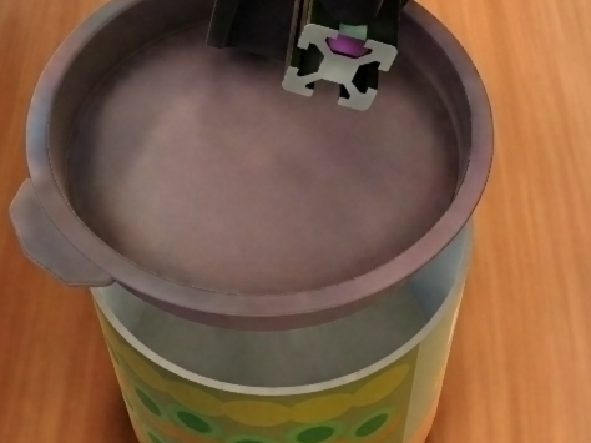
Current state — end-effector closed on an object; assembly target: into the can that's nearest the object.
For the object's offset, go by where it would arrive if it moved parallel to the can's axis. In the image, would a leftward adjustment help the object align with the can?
No

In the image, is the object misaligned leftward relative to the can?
Yes

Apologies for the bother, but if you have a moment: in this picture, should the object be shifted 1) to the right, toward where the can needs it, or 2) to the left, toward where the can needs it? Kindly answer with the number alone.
1

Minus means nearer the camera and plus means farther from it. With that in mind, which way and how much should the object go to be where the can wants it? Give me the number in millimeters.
-0.8 mm

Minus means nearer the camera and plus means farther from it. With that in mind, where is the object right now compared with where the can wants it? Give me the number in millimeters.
+0.8 mm

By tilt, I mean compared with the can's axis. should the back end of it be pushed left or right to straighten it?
left

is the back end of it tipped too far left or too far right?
right

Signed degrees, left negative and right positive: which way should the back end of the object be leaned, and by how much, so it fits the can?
-2°
